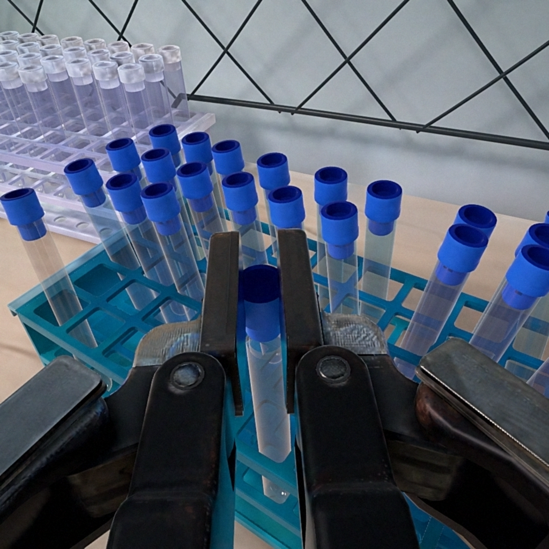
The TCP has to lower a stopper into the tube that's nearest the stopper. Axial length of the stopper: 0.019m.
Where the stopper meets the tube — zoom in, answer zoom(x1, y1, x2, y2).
zoom(200, 240, 340, 380)
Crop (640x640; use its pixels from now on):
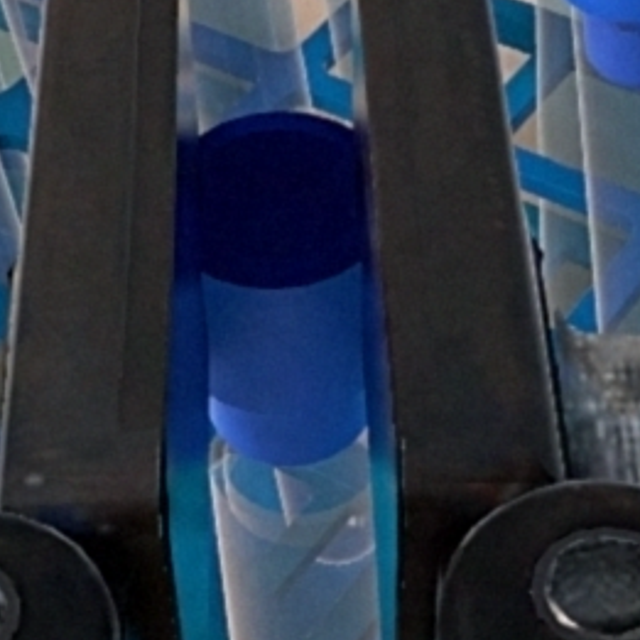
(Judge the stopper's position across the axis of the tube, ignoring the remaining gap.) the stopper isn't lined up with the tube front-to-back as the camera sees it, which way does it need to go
back, away from the camera
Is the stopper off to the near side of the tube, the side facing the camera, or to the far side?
near
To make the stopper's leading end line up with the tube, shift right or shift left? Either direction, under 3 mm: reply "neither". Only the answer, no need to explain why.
neither
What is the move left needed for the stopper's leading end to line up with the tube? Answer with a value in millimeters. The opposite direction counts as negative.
0
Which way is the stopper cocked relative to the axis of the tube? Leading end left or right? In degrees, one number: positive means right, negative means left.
0
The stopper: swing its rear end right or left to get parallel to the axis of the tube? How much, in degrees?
0°
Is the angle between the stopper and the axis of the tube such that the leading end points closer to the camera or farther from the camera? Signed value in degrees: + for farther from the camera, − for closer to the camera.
6
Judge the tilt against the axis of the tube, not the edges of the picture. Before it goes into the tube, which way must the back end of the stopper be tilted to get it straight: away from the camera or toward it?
The back end must be tilted 6° away from the camera.
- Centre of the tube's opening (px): (302, 454)
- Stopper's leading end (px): (292, 407)
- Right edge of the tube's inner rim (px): (381, 447)
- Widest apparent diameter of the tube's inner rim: 157 px
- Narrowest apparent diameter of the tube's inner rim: 117 px
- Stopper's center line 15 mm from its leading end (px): (280, 242)
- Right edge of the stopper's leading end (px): (375, 400)
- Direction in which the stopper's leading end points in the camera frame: [0.03, 0.69, 0.73]
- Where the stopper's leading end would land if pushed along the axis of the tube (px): (299, 486)
